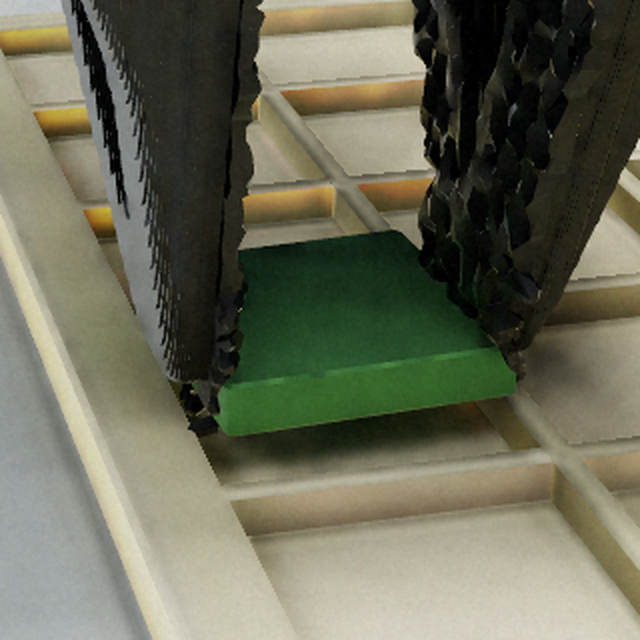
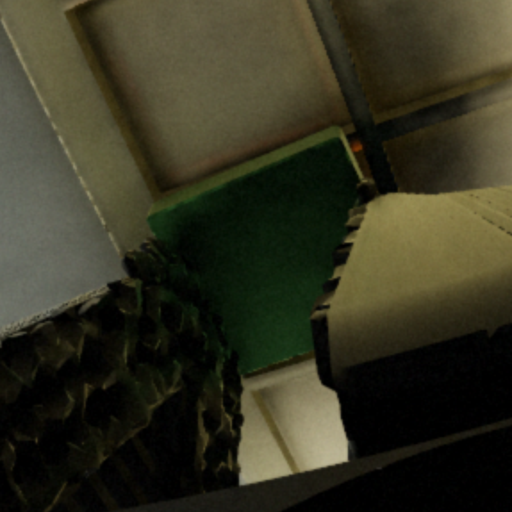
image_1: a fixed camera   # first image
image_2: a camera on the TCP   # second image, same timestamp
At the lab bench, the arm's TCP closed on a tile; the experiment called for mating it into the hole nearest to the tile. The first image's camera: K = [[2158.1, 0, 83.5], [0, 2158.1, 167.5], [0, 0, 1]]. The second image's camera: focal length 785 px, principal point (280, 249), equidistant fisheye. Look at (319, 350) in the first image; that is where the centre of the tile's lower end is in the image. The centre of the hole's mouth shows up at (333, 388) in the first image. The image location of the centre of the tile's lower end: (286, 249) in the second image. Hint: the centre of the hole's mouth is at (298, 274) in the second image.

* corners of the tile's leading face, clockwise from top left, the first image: (137, 308), (398, 273), (518, 395), (226, 439)
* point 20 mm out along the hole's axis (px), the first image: (341, 175)
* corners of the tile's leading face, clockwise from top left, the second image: (151, 202), (338, 122), (415, 294), (241, 357)
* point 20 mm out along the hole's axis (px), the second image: (294, 363)
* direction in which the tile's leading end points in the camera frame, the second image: [0.05, -0.46, 0.88]
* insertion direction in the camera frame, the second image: [0.04, -0.47, 0.88]
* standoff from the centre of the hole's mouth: 1.4 mm
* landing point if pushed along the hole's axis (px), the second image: (286, 244)
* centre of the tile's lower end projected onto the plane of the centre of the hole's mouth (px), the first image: (318, 364)

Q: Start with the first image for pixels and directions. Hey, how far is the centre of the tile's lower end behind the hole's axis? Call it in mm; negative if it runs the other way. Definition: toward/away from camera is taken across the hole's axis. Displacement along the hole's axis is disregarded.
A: 4.5

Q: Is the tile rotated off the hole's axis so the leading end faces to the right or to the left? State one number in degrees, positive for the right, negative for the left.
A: 1

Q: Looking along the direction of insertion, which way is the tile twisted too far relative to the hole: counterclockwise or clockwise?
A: counterclockwise

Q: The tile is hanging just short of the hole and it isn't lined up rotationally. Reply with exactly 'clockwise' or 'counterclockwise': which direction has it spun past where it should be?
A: counterclockwise

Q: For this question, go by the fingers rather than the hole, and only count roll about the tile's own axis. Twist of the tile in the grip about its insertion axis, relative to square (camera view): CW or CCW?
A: CCW

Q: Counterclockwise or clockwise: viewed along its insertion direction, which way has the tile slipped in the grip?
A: It has slipped counterclockwise in the grip.

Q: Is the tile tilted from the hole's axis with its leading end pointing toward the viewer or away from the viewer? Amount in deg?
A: 0 degrees
